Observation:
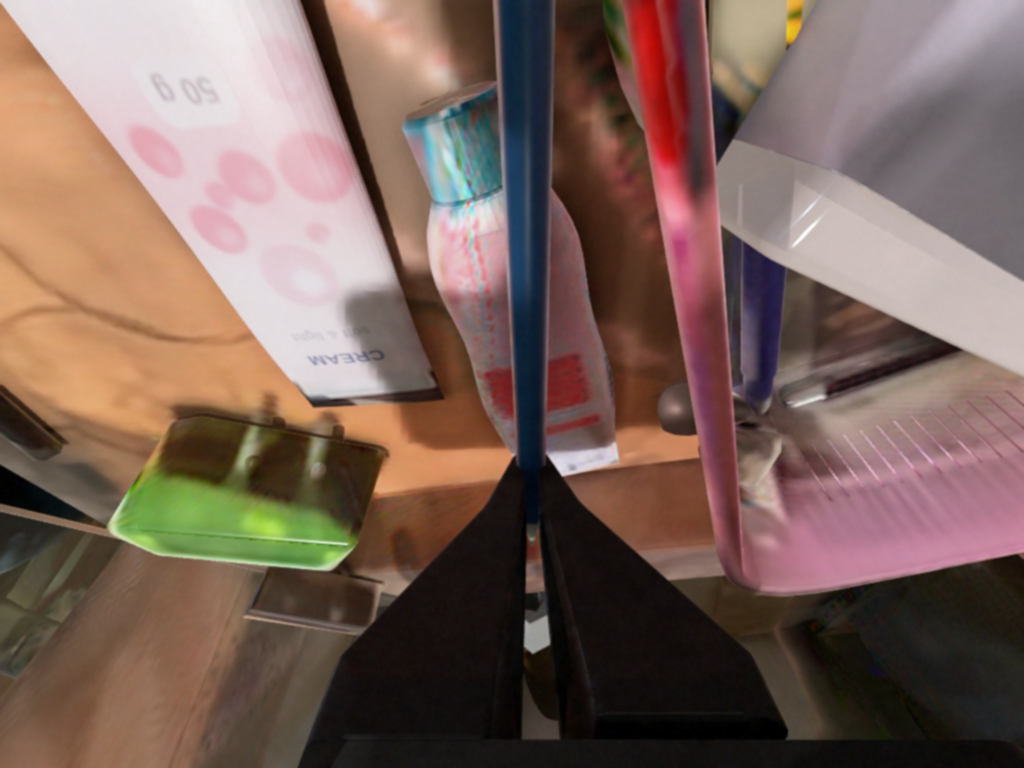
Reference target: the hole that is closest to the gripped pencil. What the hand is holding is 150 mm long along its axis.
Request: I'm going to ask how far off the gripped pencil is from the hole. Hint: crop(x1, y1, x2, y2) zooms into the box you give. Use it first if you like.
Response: crop(500, 500, 660, 660)
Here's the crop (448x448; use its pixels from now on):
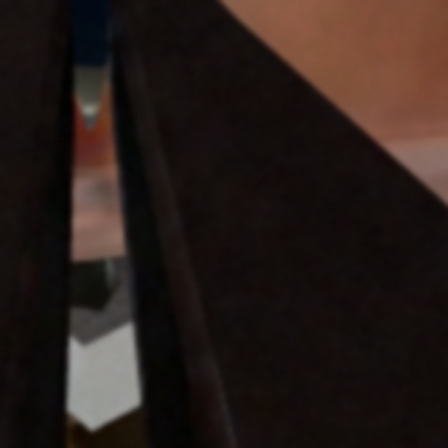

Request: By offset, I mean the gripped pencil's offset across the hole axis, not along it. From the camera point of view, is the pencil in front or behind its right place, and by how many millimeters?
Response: In front, 1.7 mm

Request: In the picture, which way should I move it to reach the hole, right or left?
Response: left

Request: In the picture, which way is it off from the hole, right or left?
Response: right

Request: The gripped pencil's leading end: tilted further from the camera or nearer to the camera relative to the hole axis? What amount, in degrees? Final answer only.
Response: Nearer, 3 deg

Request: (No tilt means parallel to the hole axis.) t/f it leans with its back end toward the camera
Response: false

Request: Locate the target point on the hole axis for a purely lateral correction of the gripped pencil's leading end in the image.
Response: (76, 115)

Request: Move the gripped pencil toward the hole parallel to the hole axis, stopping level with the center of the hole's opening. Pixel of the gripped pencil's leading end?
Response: (100, 290)

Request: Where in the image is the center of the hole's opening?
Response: (89, 279)

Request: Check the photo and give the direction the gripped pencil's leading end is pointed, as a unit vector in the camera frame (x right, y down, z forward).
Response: [0.04, 0.79, 0.61]

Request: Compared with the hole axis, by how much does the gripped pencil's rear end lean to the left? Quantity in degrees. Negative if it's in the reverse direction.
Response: -1

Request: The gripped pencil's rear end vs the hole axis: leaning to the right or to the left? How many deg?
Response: Right, 1 deg

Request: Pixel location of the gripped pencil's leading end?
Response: (90, 127)
